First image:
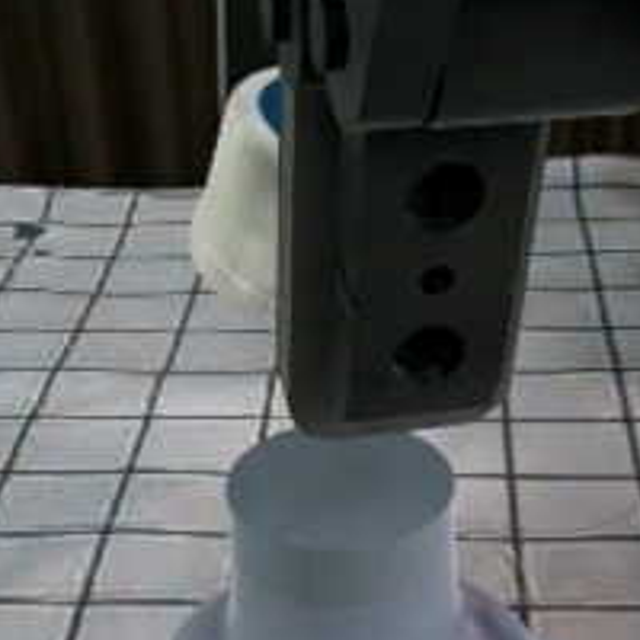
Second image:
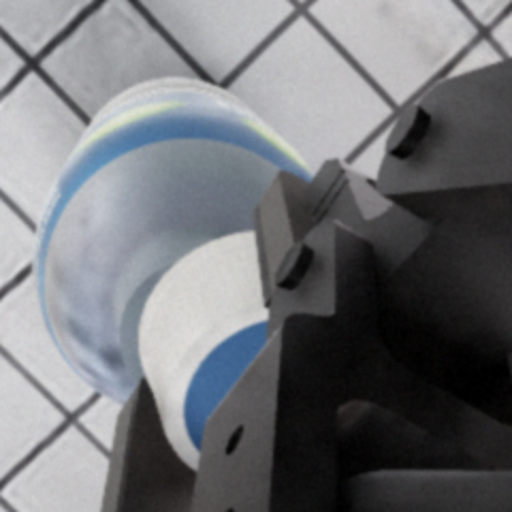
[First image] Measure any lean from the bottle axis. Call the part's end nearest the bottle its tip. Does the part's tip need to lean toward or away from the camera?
It needs to lean toward the camera.
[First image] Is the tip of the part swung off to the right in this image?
No.
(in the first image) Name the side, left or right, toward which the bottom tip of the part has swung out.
left
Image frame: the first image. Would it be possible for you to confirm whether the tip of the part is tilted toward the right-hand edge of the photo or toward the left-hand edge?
It is tilted toward the left-hand edge.
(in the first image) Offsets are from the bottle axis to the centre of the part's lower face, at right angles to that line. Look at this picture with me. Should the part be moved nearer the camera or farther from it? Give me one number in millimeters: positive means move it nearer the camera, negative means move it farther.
+9.4 mm
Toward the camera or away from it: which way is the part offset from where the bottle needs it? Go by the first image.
Away
